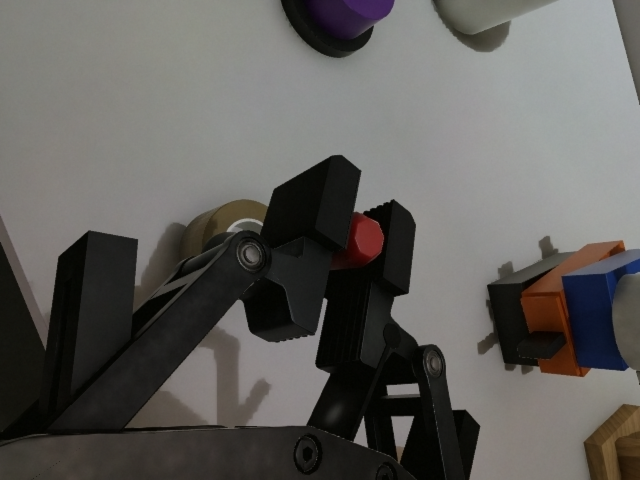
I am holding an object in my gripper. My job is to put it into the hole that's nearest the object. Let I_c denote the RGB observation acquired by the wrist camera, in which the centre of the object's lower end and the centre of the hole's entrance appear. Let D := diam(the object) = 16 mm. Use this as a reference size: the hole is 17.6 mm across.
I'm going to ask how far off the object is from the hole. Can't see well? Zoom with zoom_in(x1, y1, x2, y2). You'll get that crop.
zoom_in(100, 170, 320, 390)
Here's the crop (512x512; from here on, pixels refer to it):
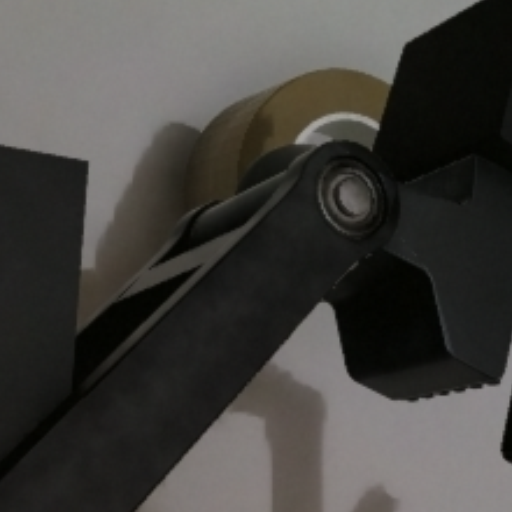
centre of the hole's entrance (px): [350, 183]
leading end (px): [294, 210]
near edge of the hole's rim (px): [292, 194]
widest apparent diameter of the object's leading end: 130 px
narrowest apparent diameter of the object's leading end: 118 px
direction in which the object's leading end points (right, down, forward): [-0.60, 0.11, 0.79]
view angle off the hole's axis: 29.3°
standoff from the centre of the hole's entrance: 8 mm
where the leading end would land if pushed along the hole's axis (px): [266, 215]
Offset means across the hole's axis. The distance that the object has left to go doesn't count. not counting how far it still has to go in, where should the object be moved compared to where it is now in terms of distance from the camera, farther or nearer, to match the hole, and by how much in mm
farther, 13 mm
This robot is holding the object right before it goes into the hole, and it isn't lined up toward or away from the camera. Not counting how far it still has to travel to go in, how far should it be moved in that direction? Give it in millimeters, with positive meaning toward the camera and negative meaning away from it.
-13 mm
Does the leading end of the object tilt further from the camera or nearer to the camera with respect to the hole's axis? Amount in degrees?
0.0°
